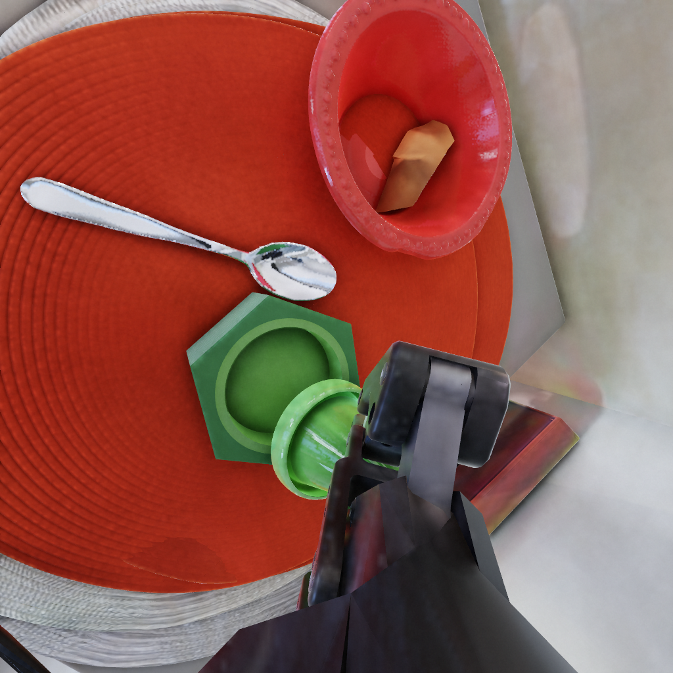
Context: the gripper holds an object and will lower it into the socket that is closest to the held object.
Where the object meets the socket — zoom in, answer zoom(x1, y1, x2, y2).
zoom(160, 260, 510, 610)
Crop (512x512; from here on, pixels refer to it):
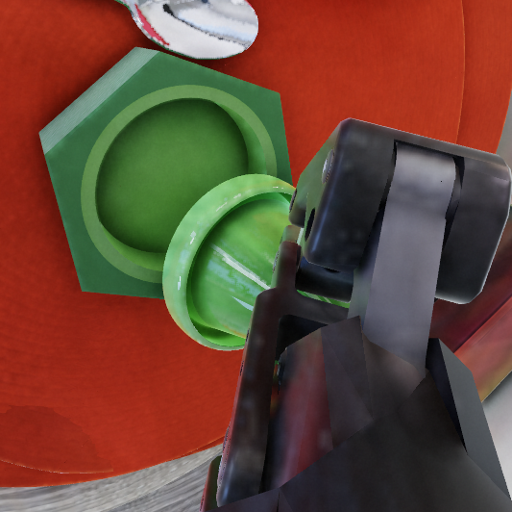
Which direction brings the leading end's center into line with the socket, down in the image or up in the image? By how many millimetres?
up, 29.2 mm
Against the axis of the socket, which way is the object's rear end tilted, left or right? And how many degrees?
right, 8.6 degrees
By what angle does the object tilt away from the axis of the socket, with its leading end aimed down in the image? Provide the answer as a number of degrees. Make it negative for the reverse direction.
-2.4
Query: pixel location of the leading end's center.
[240, 256]
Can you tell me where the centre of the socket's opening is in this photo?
[187, 186]
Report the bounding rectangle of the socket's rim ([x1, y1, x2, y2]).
[95, 98, 266, 271]
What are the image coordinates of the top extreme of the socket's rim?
[185, 97]
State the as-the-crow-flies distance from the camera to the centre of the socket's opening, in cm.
20.1 cm
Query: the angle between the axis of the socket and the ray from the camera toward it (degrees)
25.4 degrees
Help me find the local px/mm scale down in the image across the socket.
2.4
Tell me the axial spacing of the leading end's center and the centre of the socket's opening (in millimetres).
10.6 mm
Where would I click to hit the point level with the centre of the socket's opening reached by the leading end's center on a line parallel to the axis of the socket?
[230, 245]
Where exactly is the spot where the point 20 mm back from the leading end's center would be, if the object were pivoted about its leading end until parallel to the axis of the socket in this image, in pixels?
[262, 278]
